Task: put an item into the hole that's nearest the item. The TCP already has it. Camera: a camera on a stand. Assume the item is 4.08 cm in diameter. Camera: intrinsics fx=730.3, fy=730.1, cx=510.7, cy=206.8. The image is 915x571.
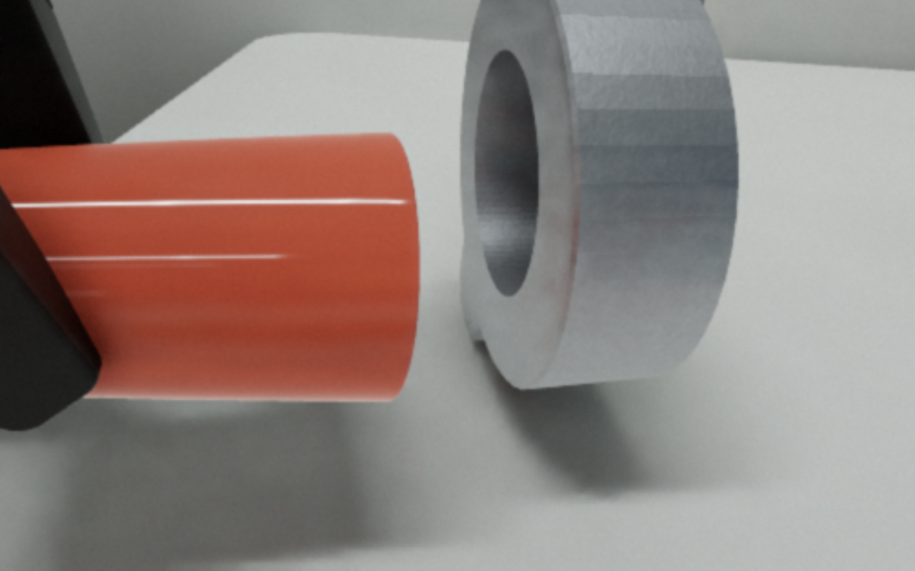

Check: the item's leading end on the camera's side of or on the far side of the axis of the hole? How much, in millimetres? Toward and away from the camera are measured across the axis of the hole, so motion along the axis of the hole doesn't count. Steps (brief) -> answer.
Leading end at (386, 264), hole at (501, 174)
Gap along the axis ≈ 23.5 mm
Pushed straight in, it lands at (531, 257)
Its miss has a component of 27.2 px towards the camera
Scale that way ≈ 1.57 px/mm
Offset = 27.2 / 1.57 = 17.3 mm
So: 17.3 mm to the camera's side
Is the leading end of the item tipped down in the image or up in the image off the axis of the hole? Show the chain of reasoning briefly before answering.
Leading end at (386, 264)
30 mm back along its center line: (173, 268)
If it were straight, that would be at (175, 275)
The difference has a component of 8.6 px up in the image
At about 7.07 px/mm, that's 8.6 / 7.07 = 1.2 mm
Its back end leans asin(1.2 / 30) = 2° that way, so its leading end points down in the image
So: Down
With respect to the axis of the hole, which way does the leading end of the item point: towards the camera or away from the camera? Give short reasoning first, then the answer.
If it were straight, the item would be seen about 84° from end-on
It's seen about 78° from end-on
Its back end leans 84 - 78 = 6° towards the camera, so its leading end points away from the camera
So: Away
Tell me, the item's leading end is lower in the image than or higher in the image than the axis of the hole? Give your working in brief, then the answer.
Leading end at (386, 264), hole at (501, 174)
Gap along the axis ≈ 23.5 mm
Pushed straight in, it lands at (531, 257)
Its miss has a component of 84.1 px down in the image
Scale that way ≈ 5.72 px/mm
Offset = 84.1 / 5.72 = 14.7 mm
So: Lower
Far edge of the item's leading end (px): (362, 258)
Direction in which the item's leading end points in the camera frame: [0.93, 0.01, 0.37]
